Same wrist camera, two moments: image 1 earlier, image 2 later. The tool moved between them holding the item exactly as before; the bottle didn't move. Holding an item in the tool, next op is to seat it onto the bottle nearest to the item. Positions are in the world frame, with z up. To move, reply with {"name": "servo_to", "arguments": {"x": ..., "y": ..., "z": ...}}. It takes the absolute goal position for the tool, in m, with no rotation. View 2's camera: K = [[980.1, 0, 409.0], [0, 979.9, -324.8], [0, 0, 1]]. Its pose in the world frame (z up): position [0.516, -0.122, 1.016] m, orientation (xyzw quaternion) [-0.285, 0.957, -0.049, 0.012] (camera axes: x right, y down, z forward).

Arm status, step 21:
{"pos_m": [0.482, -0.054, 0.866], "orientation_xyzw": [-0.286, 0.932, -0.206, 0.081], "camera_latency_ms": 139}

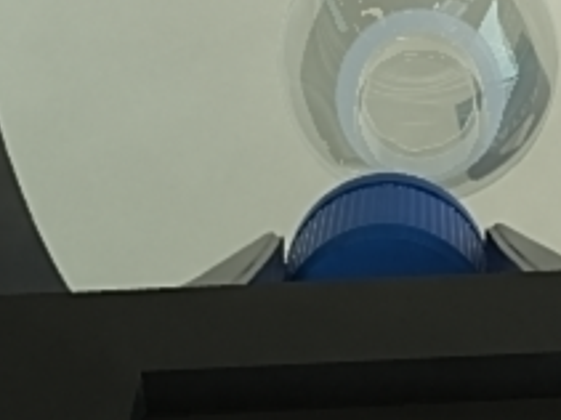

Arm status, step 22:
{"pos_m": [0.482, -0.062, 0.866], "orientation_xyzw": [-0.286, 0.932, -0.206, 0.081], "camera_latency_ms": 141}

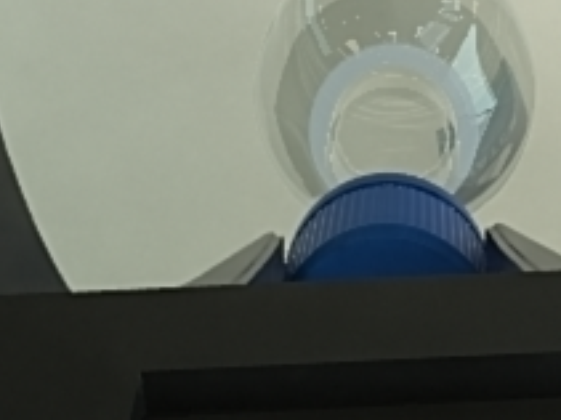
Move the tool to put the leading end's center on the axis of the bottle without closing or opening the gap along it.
{"name": "servo_to", "arguments": {"x": 0.485, "y": -0.067, "z": 0.866}}
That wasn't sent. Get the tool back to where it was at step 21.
{"name": "servo_to", "arguments": {"x": 0.482, "y": -0.054, "z": 0.866}}
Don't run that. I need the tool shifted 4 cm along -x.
{"name": "servo_to", "arguments": {"x": 0.442, "y": -0.062, "z": 0.866}}
